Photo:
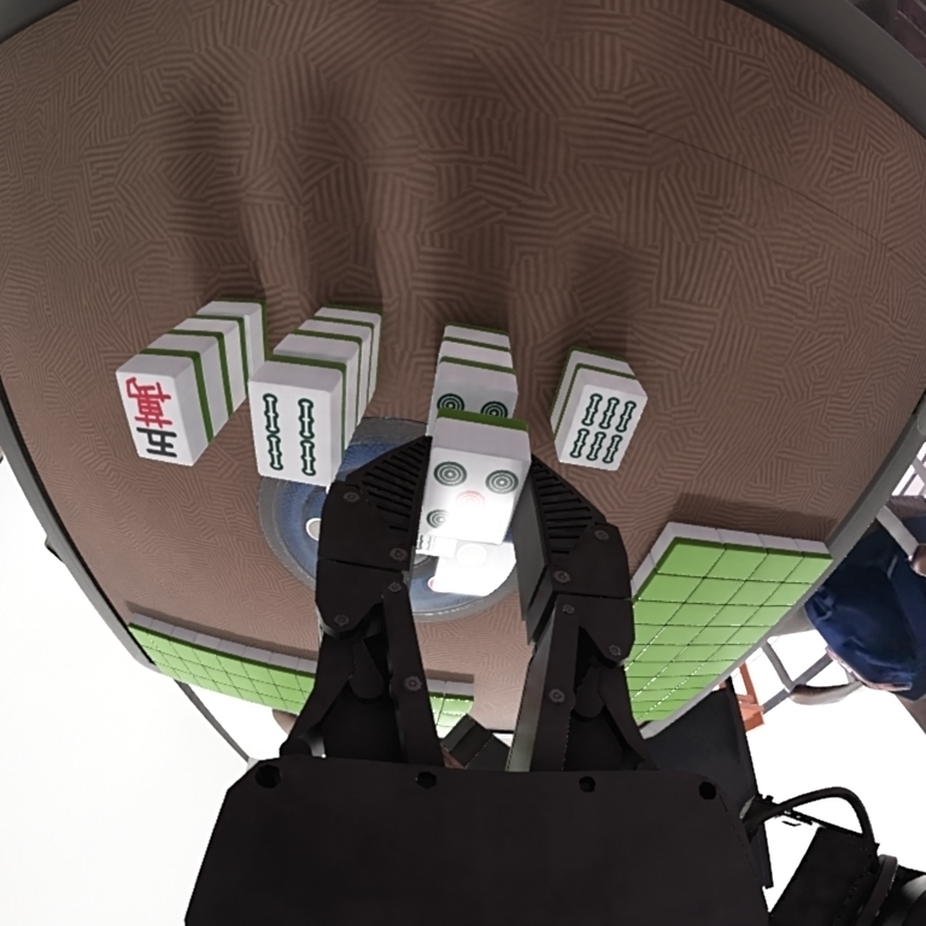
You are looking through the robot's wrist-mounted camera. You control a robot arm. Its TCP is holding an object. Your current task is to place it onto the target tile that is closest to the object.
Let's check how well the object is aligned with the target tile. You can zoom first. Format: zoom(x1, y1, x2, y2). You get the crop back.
zoom(370, 290, 610, 530)
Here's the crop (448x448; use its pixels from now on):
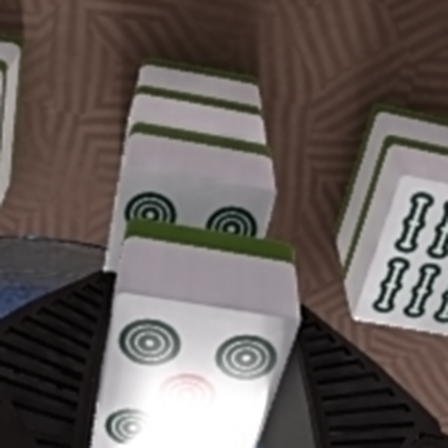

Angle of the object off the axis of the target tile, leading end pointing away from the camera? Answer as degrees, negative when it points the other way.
-3

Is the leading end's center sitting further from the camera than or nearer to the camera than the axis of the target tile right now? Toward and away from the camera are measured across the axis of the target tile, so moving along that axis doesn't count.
Further

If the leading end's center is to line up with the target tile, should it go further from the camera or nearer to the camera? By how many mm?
2.8 mm nearer

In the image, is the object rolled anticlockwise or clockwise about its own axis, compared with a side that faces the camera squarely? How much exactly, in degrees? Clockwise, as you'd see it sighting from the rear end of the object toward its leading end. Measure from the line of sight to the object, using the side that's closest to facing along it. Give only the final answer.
8° clockwise

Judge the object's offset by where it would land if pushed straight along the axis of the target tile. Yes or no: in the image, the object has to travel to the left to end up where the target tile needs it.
Yes

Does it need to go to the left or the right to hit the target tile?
left

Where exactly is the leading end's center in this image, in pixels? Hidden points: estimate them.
(191, 316)

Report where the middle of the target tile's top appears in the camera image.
(181, 266)

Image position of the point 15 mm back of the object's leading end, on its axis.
(189, 361)

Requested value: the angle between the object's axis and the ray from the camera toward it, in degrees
40

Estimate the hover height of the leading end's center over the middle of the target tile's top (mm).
16.0

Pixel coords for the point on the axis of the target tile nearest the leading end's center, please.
(179, 305)

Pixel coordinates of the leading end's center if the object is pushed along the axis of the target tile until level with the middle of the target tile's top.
(193, 276)

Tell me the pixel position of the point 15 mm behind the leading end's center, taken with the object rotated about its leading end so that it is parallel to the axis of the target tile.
(190, 358)
